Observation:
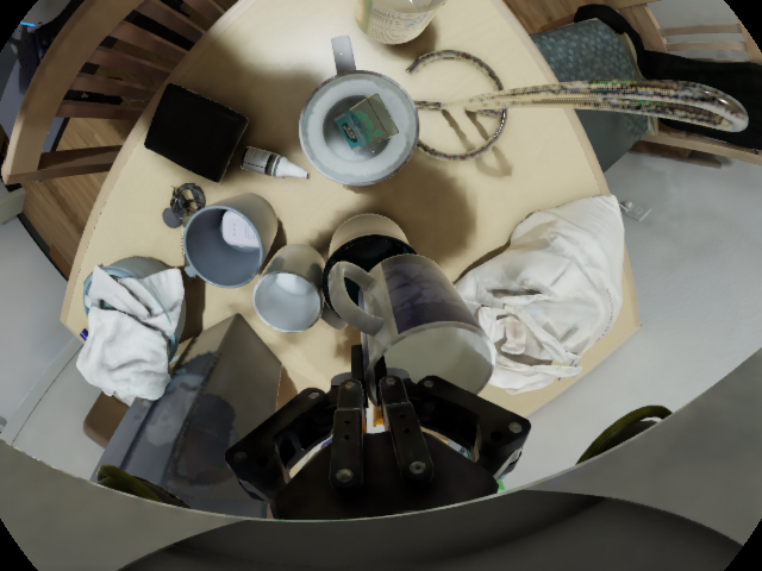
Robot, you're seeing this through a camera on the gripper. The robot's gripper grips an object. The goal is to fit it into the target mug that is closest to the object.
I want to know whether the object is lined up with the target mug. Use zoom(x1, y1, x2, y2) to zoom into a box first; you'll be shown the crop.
zoom(250, 80, 560, 390)
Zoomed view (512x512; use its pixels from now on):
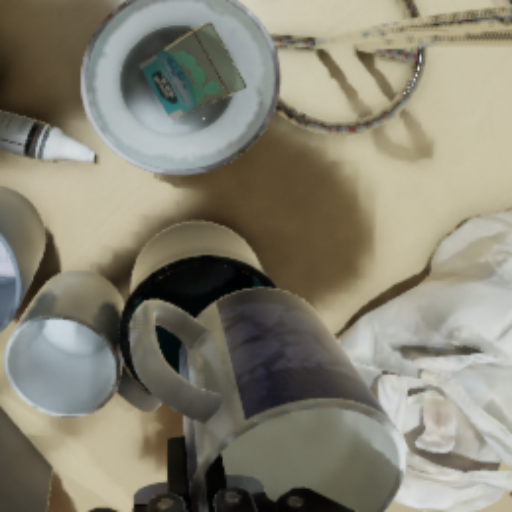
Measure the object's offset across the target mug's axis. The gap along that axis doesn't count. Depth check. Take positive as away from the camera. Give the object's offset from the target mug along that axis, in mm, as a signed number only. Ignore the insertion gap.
-12.9
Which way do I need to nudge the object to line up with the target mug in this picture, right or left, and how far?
Left, 23.6 mm
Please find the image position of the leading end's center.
[255, 357]
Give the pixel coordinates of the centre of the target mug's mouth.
[206, 339]
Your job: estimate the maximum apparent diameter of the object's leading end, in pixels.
152
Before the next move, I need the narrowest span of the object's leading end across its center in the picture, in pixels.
129
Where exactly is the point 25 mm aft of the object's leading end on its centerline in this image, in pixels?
[265, 385]
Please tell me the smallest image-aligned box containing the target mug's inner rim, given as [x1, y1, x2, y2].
[126, 265, 283, 402]
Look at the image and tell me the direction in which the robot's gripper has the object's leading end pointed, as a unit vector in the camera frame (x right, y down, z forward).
[-0.11, -0.47, 0.88]
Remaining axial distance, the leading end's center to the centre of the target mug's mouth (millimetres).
53.2 mm
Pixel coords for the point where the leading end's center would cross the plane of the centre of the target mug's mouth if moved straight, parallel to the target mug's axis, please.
[240, 311]
